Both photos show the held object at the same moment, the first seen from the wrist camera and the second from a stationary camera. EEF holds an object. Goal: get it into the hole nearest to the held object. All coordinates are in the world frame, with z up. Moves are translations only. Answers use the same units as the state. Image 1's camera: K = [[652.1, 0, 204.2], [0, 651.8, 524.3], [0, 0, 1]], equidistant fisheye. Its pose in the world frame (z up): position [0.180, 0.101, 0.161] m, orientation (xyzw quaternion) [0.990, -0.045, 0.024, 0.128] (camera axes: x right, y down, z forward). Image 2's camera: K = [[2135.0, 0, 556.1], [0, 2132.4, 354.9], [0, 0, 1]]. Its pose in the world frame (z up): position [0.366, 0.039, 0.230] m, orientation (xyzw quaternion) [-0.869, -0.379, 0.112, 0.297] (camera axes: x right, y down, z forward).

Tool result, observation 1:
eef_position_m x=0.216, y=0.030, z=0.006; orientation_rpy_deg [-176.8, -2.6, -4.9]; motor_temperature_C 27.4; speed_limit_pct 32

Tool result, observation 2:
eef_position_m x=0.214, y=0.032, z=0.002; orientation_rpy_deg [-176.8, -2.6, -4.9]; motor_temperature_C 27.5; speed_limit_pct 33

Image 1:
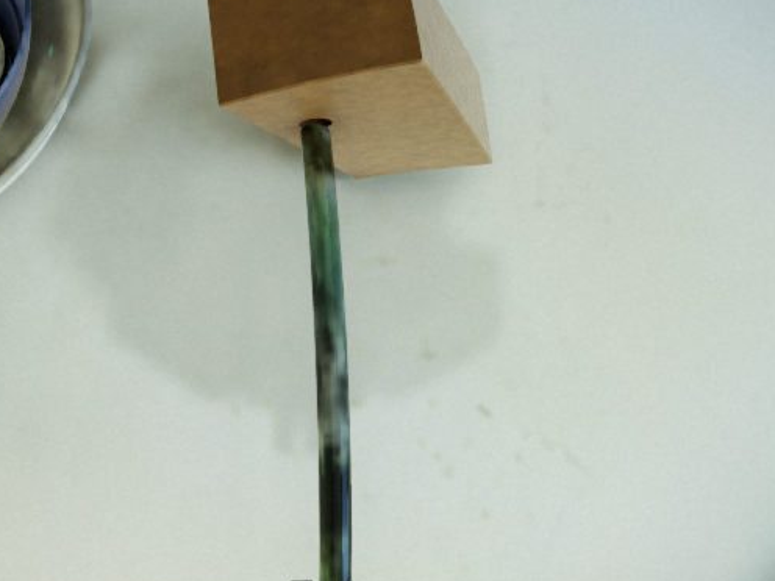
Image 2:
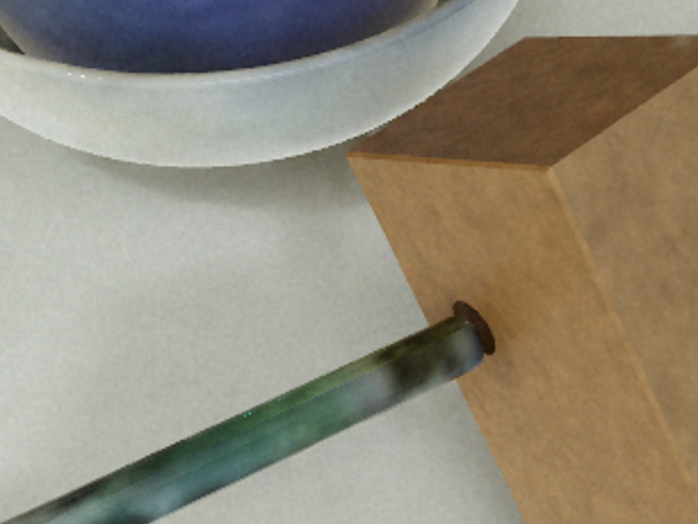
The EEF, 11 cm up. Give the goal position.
x=0.214, y=0.032, z=0.112
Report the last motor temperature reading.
27.5 C
